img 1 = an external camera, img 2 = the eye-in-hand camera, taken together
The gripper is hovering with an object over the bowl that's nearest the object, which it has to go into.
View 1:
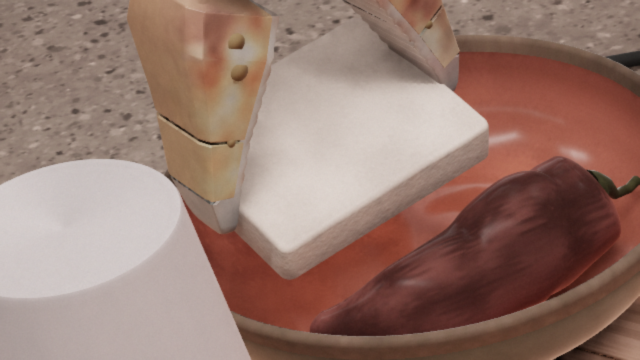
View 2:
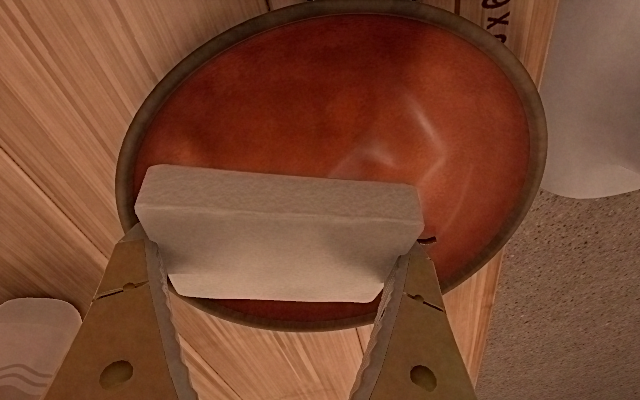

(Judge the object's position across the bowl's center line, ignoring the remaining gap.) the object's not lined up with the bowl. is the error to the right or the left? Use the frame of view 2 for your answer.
to the left

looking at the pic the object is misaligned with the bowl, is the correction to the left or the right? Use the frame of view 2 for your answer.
to the right

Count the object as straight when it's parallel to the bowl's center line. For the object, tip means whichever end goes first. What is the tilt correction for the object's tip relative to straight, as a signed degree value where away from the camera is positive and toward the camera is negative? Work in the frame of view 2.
+14°

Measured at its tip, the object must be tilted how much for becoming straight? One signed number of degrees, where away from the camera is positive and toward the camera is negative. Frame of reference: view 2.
+14°

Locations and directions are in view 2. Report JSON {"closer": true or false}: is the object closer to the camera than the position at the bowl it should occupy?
{"closer": true}

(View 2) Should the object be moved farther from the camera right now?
Yes

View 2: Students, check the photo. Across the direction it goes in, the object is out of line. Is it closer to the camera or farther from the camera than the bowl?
Closer

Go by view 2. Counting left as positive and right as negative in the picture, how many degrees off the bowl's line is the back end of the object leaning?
8°
